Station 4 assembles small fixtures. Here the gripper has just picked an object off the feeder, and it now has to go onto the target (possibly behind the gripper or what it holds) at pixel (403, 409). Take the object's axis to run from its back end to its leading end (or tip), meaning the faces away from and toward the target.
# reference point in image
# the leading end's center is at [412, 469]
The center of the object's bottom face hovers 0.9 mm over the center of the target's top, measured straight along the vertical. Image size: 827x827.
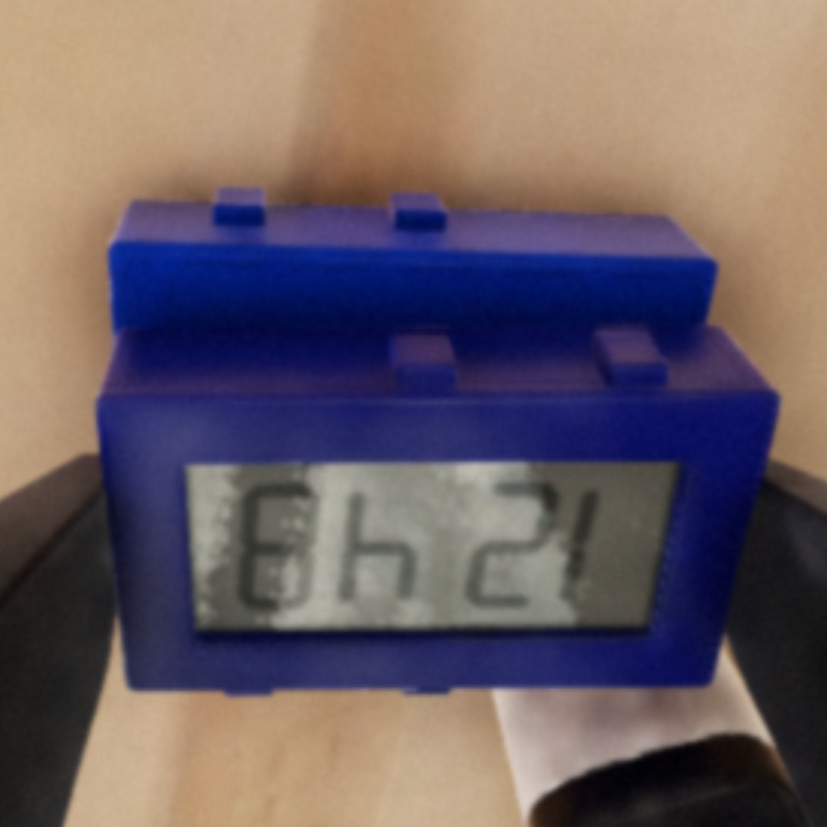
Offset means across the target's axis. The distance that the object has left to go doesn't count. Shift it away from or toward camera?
Toward

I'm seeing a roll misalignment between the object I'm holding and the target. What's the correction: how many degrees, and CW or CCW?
2.1° CW

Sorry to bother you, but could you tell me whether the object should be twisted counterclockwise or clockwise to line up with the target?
Clockwise

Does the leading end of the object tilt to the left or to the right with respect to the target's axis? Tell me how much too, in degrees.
0.4° right

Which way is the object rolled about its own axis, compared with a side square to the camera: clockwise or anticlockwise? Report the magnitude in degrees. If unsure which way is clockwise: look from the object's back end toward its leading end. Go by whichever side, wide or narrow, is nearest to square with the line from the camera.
11.8° clockwise

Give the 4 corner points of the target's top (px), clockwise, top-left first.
[101, 241], [728, 259], [658, 552], [118, 541]

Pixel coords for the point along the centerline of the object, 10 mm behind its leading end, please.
[423, 526]

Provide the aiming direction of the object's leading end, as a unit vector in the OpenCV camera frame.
[-0.01, -0.48, 0.88]

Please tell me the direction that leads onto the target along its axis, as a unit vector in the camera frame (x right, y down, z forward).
[-0.01, -0.47, 0.88]

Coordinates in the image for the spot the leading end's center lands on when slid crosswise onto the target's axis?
[403, 413]

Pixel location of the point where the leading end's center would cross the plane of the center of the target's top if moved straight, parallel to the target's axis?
[411, 465]
